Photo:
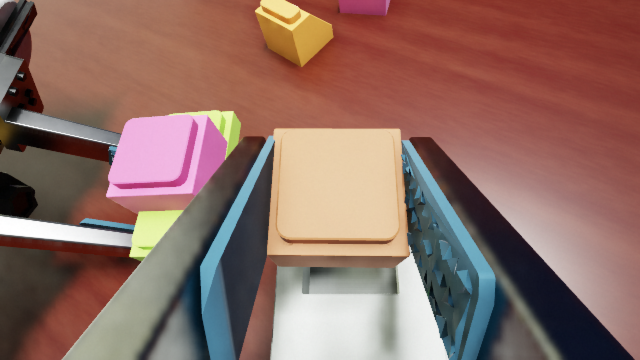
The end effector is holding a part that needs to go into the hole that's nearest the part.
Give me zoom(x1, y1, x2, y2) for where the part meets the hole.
zoom(220, 80, 430, 290)
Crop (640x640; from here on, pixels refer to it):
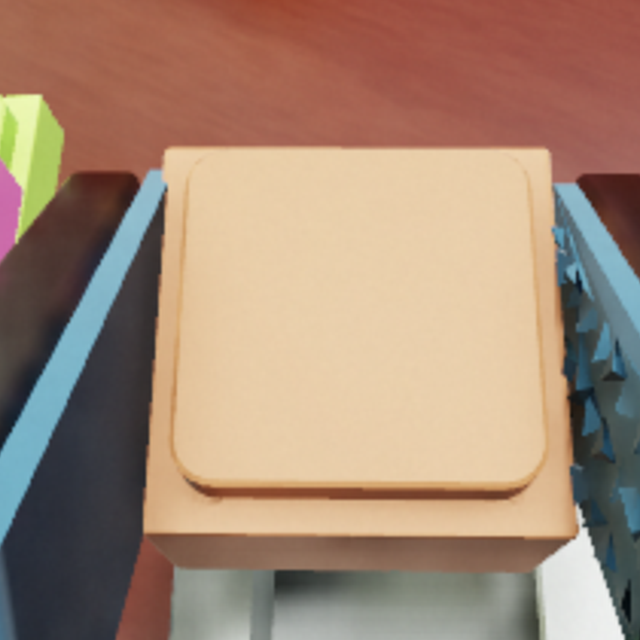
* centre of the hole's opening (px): (393, 506)
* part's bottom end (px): (352, 397)
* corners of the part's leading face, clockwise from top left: (192, 243), (513, 243), (533, 573), (173, 568)
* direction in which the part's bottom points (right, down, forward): [0.03, 0.36, 0.93]
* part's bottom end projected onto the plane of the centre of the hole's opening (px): (386, 505)
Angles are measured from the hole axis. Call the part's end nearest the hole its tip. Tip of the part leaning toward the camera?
No
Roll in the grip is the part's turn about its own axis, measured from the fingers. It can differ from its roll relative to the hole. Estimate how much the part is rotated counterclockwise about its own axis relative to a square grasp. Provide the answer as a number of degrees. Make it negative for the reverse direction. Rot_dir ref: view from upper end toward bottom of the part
0
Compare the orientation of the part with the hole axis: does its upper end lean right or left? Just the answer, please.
right
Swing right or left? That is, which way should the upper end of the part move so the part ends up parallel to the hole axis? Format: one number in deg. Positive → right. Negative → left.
-6
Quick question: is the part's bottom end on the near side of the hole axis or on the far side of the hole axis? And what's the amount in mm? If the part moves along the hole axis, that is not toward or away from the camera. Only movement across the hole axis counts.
0 mm
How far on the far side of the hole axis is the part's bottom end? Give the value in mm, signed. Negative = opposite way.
0
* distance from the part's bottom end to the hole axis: 1 mm
